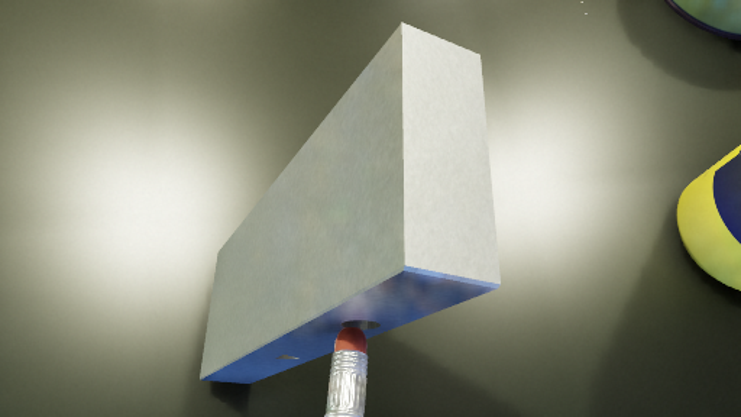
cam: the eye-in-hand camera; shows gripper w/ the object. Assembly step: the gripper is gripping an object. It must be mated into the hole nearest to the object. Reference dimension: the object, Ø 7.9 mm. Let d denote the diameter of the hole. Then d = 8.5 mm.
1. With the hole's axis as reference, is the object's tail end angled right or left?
Left
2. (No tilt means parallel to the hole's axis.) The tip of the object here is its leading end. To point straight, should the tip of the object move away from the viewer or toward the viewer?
toward
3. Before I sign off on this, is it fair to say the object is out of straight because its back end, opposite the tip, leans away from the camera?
No
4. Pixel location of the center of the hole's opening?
(360, 325)
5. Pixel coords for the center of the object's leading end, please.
(352, 328)
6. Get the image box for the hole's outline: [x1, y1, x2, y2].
[341, 320, 380, 329]
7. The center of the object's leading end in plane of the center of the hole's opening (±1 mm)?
Yes
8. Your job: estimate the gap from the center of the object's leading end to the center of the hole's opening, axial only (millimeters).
0.7
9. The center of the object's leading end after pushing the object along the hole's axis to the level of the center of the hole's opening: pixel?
(352, 325)
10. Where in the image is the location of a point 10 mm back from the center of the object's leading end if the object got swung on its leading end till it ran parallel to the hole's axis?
(351, 377)
